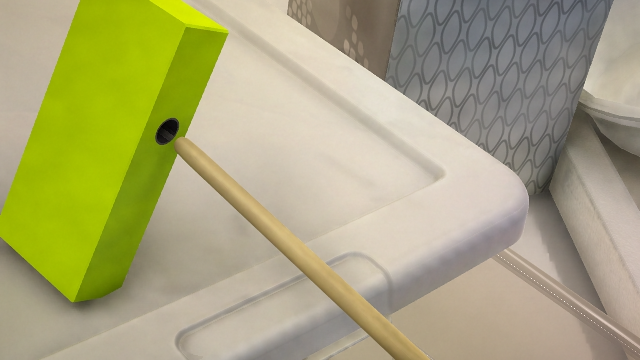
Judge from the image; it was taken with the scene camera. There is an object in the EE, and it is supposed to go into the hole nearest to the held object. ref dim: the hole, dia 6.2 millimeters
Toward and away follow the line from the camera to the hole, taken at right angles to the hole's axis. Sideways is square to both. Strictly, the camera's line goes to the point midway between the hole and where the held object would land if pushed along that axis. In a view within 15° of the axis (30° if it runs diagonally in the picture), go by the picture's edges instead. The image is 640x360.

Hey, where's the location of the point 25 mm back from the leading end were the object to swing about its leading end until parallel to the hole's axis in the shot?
x=254, y=197
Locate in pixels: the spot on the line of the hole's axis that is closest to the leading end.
x=175, y=137
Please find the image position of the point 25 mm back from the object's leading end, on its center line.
x=248, y=207
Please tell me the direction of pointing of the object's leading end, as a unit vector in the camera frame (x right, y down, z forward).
[-0.68, -0.59, 0.44]
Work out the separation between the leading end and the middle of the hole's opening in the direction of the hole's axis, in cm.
0.28 cm
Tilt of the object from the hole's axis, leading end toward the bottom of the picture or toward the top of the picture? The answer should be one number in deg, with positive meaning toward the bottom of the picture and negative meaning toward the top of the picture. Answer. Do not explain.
-5.5
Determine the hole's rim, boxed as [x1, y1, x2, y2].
[156, 119, 177, 143]
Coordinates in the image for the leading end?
x=179, y=142
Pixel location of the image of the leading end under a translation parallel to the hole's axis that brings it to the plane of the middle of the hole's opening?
x=171, y=136
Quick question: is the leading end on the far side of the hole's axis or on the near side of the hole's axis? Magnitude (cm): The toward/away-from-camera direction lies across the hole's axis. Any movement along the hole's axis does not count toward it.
far side, 0.23 cm
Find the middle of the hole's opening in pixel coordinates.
x=167, y=131
